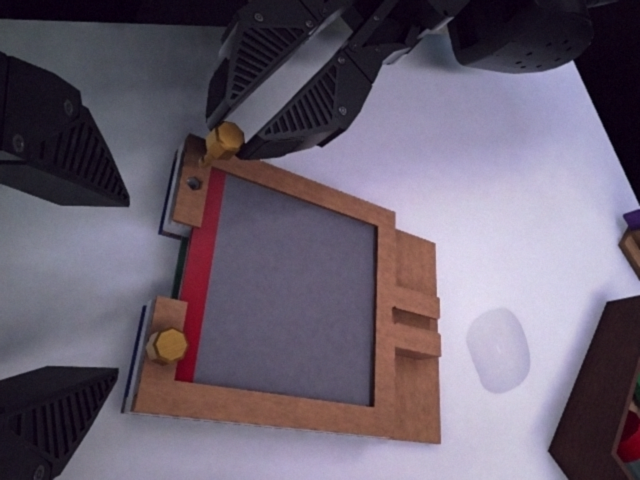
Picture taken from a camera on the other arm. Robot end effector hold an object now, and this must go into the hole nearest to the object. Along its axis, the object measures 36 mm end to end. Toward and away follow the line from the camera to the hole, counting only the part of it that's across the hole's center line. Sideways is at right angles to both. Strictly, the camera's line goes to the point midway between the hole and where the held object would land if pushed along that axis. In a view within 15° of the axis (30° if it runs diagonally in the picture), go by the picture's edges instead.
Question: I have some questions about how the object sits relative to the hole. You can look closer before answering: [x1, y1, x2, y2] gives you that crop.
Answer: [140, 130, 240, 230]
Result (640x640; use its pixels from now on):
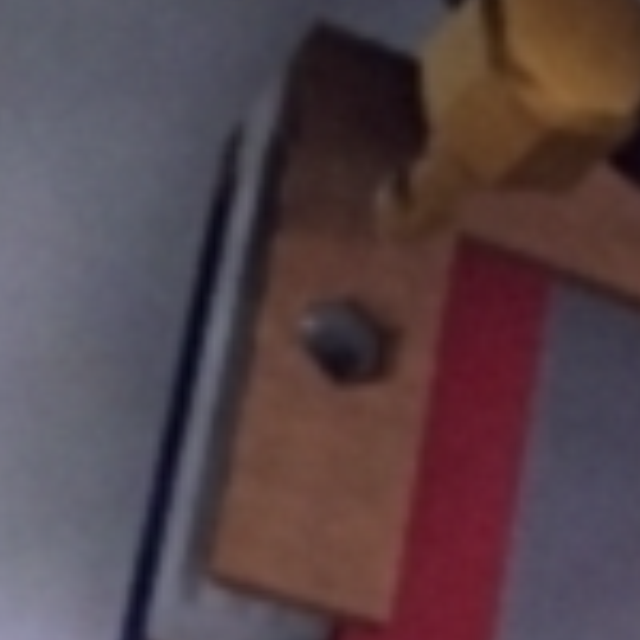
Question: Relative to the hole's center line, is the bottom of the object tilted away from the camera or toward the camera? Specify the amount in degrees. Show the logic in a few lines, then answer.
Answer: If it were straight, the object would be seen about 33° from end-on
It's seen about 34° from end-on
Its back end leans 34 - 33 = 1° away from the camera, so its bottom points toward the camera
=> 1° toward
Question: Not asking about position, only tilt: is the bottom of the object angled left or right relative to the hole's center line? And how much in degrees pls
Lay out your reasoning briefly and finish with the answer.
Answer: Bottom at (391, 234)
30 mm back along its center line: (546, 71)
If it were straight, that would be at (538, 69)
The difference has a component of 7.6 px right
At about 13.91 px/mm, that's 7.6 / 13.91 = 0.5 mm
Its back end leans asin(0.5 / 30) = 1° that way, so its bottom points left
=> 1° left
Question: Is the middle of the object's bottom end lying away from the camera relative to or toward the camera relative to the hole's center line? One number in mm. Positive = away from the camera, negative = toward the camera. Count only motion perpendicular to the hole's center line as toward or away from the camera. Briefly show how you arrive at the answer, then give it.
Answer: Bottom at (391, 234), hole at (348, 334)
Gap along the axis ≈ 6.5 mm
Pushed straight in, it lands at (362, 266)
Its miss has a component of 60.5 px away from the camera
Scale that way ≈ 10.27 px/mm
Offset = 60.5 / 10.27 = 5.9 mm
=> +5.9
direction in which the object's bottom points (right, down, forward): [-0.57, 0.29, 0.77]
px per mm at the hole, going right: 12.5
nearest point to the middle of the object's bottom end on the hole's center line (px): (376, 303)
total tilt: 1°
